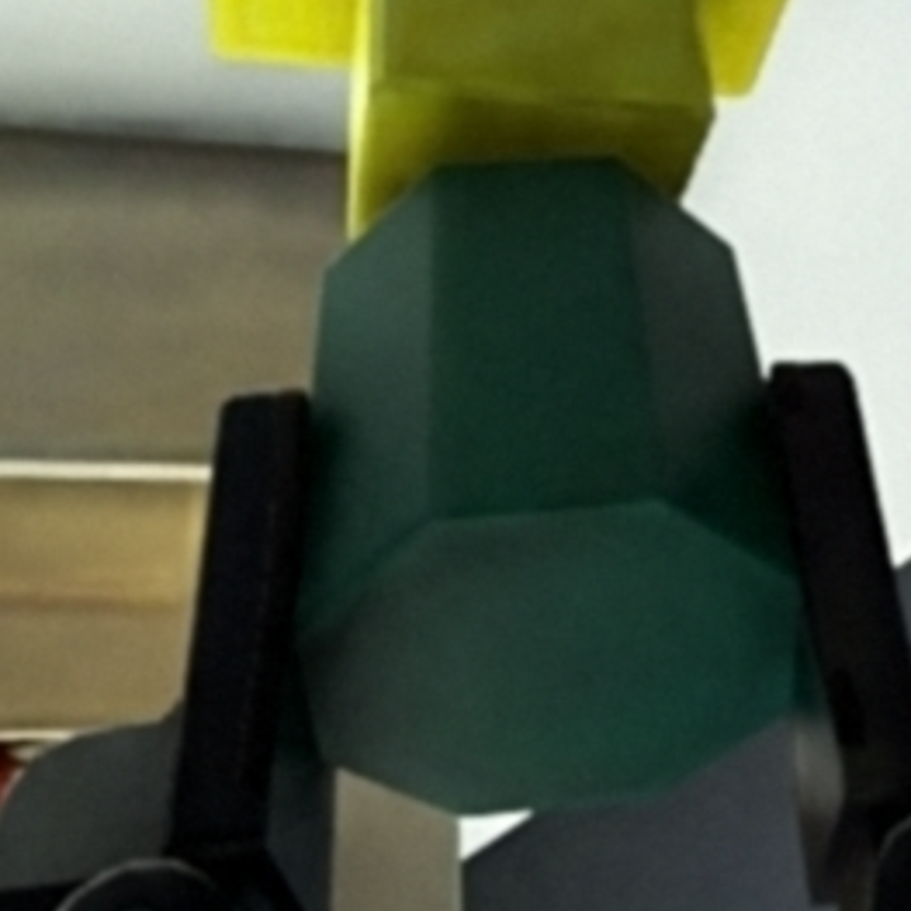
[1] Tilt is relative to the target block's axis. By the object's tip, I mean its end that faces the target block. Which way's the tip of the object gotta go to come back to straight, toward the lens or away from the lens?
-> Toward
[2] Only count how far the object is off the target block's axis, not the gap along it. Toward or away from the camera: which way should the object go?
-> Toward the camera
